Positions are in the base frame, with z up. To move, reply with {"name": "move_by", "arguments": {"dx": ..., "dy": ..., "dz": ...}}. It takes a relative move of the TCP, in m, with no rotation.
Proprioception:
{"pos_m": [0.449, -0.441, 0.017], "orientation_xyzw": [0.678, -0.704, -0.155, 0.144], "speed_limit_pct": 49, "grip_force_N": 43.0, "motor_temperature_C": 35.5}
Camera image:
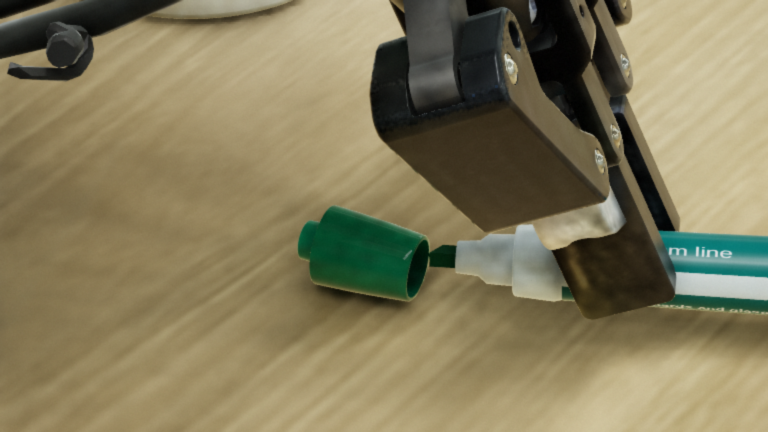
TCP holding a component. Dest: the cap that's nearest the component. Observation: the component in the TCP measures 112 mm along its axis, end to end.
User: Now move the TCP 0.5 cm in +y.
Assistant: {"name": "move_by", "arguments": {"dx": 0.000, "dy": 0.005, "dz": 0.000}}
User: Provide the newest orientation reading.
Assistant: [0.678, -0.704, -0.155, 0.144]
